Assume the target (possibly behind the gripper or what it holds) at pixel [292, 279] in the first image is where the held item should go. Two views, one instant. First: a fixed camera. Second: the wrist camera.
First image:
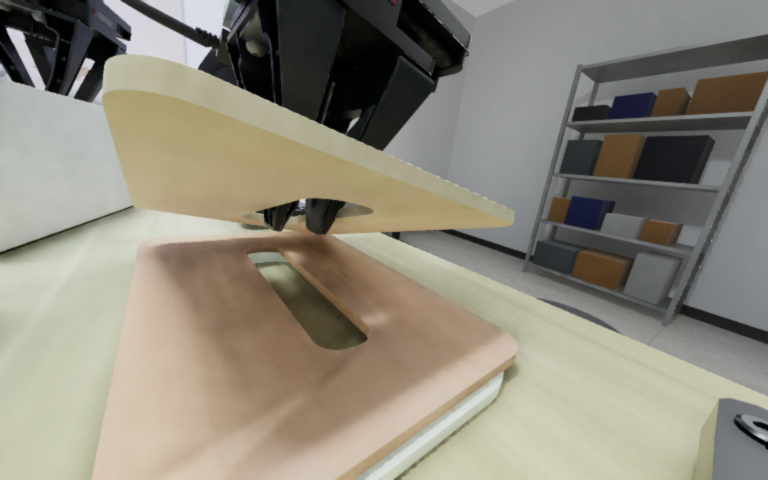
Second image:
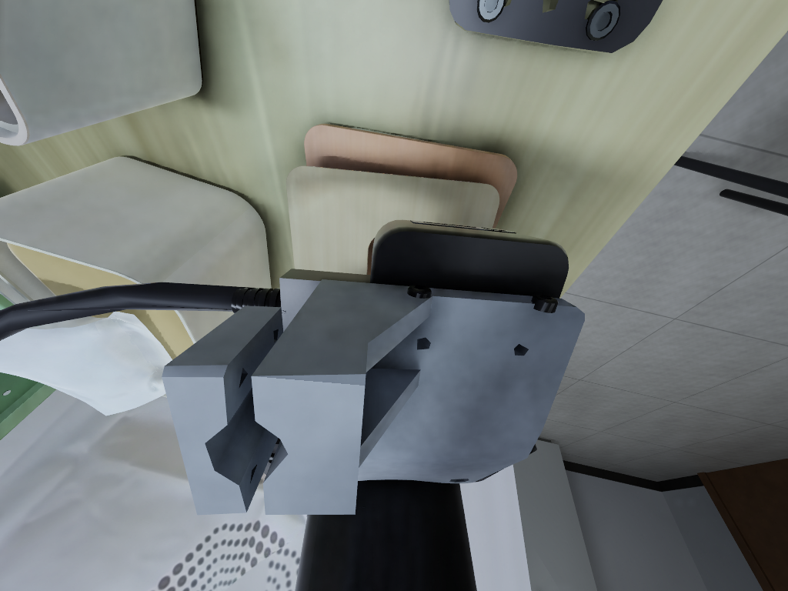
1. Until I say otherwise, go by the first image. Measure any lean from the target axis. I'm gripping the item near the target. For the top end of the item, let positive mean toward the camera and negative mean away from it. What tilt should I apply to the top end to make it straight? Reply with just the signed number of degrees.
19.3

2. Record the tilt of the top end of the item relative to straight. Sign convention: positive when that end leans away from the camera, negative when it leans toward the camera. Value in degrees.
19.3°

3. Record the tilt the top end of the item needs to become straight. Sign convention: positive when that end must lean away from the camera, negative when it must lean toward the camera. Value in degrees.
-19.3°

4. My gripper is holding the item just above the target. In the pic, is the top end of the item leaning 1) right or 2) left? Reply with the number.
1

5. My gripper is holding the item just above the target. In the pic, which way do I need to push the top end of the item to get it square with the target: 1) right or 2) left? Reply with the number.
2

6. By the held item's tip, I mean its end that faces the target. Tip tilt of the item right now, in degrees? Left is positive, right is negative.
+4.0°
